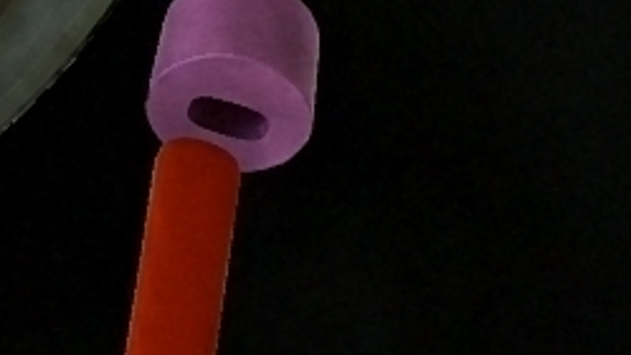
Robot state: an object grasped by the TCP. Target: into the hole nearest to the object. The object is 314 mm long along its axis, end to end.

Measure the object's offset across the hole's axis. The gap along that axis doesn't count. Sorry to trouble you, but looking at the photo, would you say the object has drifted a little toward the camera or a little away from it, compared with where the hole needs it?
toward
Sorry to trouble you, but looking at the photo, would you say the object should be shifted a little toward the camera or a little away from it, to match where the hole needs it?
away
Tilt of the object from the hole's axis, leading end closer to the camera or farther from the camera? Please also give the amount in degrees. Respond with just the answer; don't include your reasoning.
Closer, 1°
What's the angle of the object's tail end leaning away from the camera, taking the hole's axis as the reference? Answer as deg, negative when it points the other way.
1
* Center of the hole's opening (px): [228, 119]
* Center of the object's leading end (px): [201, 146]
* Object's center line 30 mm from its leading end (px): [181, 278]
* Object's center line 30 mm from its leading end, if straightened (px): [178, 276]
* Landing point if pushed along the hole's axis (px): [210, 92]
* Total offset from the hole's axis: 8.2 mm
